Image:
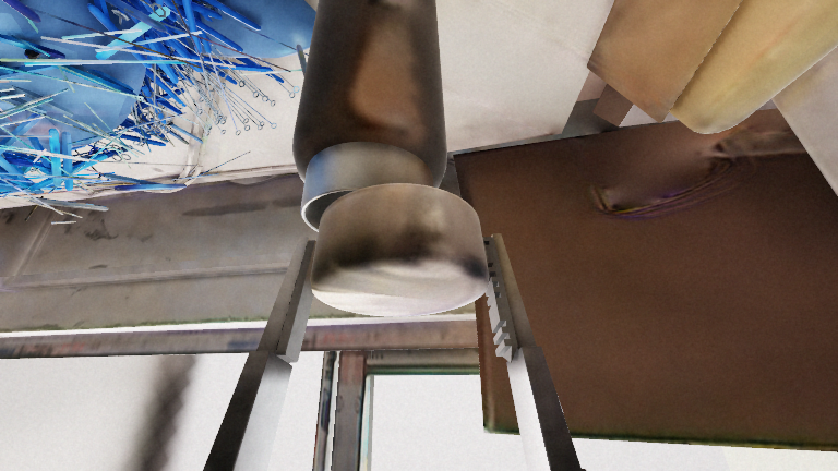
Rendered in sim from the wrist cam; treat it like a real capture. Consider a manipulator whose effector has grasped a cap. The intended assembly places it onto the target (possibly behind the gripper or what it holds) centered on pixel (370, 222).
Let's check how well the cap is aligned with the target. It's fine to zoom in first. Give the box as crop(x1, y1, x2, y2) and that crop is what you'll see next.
crop(130, 0, 520, 390)
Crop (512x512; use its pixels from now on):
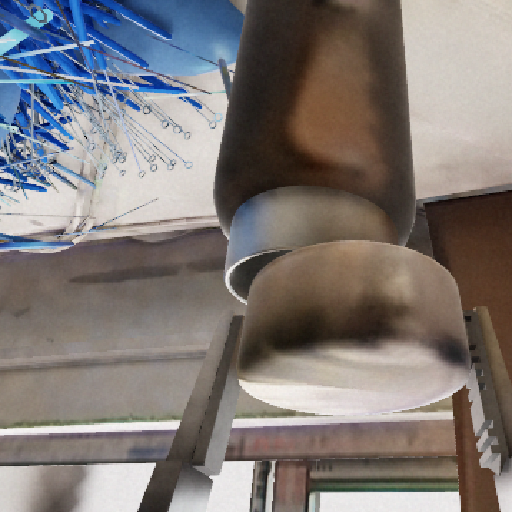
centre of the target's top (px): [315, 292]
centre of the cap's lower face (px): [355, 308]
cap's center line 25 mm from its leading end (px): [356, 380]
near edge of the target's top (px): [310, 246]
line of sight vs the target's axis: 65.4°
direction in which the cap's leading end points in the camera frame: [-0.04, -0.86, 0.51]
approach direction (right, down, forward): [-0.02, -0.93, 0.38]
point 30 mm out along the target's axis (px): [311, 378]
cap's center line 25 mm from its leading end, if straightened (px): [355, 383]
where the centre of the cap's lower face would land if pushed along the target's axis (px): [355, 288]
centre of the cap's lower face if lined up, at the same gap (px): [314, 311]

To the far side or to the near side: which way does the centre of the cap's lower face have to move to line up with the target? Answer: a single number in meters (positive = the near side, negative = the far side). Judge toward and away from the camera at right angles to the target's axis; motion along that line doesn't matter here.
-0.004

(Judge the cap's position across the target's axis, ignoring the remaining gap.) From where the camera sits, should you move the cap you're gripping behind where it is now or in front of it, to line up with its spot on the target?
Behind

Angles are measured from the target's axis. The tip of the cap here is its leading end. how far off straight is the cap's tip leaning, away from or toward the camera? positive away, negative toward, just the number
+8.4°

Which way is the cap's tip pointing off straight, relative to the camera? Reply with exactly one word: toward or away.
away
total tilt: 8.4°
